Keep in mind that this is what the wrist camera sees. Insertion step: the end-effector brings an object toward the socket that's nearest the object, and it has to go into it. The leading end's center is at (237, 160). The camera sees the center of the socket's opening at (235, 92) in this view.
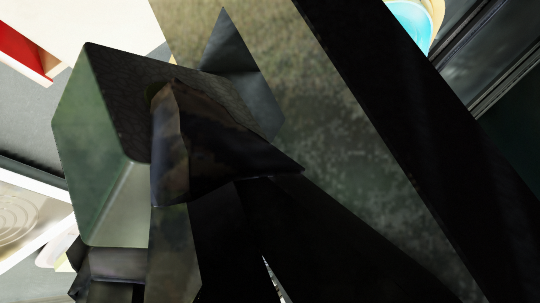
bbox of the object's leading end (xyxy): [192, 78, 296, 251]
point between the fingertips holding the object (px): (160, 134)
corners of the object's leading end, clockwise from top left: (229, 78), (296, 182), (247, 251), (192, 143)
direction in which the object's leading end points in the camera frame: [0.77, 0.13, 0.63]
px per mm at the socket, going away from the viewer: 2.0
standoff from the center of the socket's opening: 5.4 mm
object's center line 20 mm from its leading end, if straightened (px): (157, 167)
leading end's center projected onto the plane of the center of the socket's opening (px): (257, 158)
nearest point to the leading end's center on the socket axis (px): (216, 92)
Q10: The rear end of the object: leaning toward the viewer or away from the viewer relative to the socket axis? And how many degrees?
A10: 6° toward
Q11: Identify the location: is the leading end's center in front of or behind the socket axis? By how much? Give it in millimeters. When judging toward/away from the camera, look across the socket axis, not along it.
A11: 8.7 mm in front
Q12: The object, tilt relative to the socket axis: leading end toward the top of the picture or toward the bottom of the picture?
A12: down
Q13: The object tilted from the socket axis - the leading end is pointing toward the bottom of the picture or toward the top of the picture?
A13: down
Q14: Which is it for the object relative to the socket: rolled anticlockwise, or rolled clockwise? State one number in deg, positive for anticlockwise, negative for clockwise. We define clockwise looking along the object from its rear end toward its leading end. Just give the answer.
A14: 9
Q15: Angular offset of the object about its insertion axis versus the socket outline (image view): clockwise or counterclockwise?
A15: counterclockwise
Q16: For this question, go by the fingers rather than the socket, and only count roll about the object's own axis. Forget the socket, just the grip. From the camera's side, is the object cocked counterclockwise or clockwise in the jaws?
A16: counterclockwise
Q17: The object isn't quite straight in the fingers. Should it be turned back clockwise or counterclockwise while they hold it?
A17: It should be turned back clockwise, 10 degrees.
